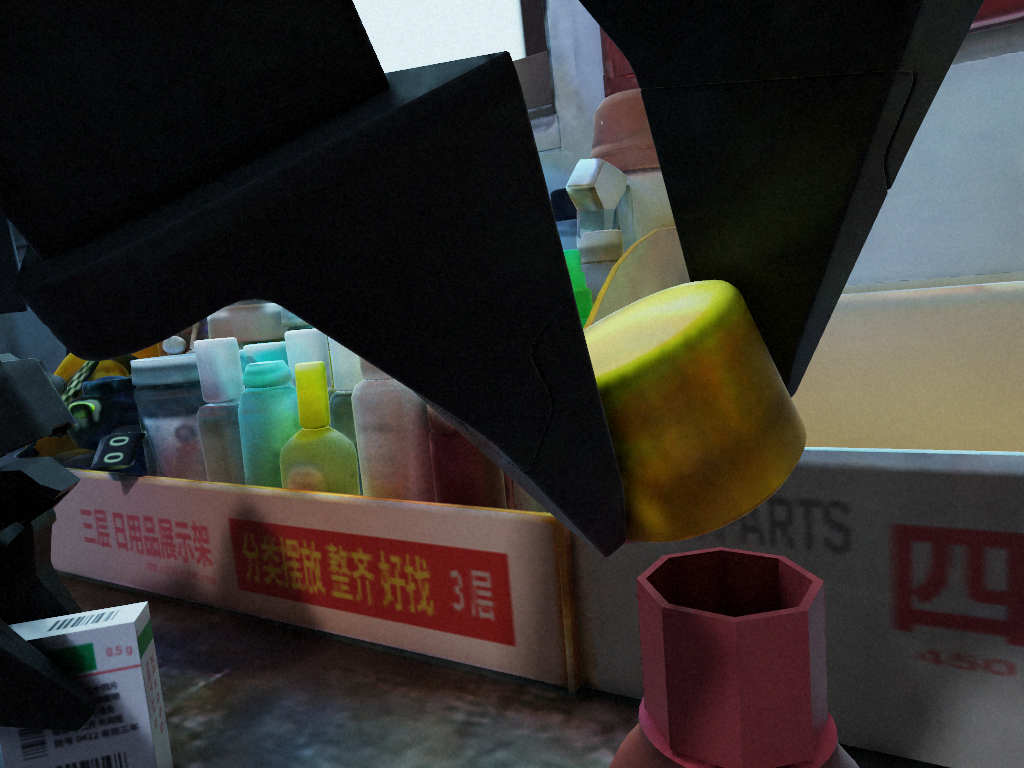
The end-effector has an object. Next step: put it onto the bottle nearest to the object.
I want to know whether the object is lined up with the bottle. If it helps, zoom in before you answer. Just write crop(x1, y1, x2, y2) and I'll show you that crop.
crop(460, 240, 970, 750)
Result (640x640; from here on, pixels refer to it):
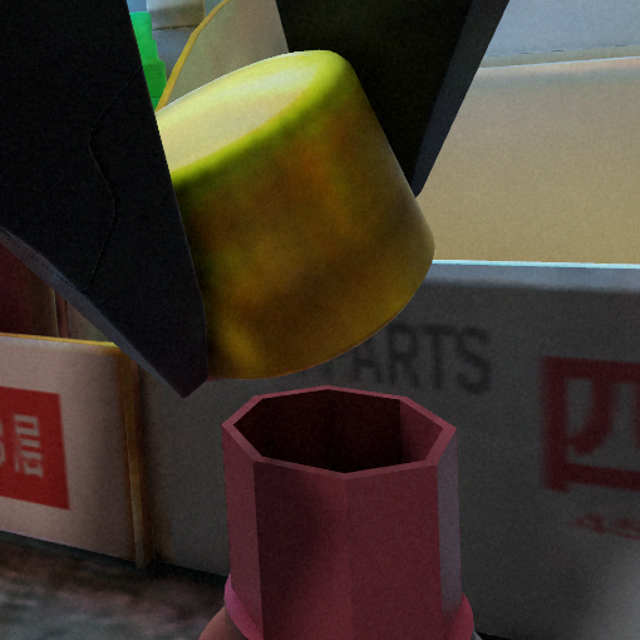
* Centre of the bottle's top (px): [335, 426]
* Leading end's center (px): [301, 298]
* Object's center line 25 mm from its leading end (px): [209, 127]
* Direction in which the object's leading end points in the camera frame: [0.50, 0.83, 0.24]
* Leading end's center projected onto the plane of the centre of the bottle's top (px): [308, 434]
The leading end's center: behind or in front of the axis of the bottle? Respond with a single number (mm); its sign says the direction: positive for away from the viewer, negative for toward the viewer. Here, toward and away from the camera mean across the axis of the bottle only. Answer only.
-2.9
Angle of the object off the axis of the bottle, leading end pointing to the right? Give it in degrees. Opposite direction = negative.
+22
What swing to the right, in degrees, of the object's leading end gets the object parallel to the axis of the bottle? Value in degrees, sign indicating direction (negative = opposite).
-22
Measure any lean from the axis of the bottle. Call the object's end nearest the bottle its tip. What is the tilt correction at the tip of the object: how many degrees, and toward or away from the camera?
16° toward the camera
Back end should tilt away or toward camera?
away
